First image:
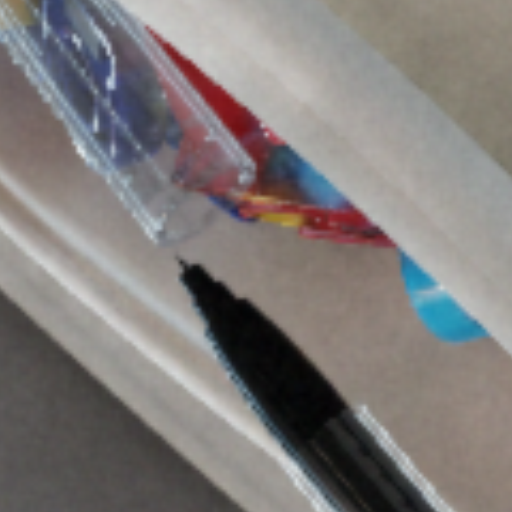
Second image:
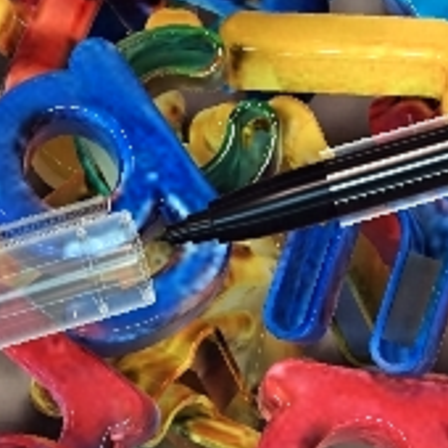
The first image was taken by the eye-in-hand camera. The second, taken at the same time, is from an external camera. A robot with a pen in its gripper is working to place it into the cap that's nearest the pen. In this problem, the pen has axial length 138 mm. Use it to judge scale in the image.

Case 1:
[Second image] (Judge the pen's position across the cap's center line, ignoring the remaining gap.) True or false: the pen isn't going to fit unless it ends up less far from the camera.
False

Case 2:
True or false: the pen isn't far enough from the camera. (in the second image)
True

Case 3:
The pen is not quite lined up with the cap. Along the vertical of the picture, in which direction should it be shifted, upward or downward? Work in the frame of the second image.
Downward

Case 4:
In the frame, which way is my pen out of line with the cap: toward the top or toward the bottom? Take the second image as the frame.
top

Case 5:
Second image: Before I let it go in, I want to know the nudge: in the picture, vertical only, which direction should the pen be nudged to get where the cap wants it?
Down
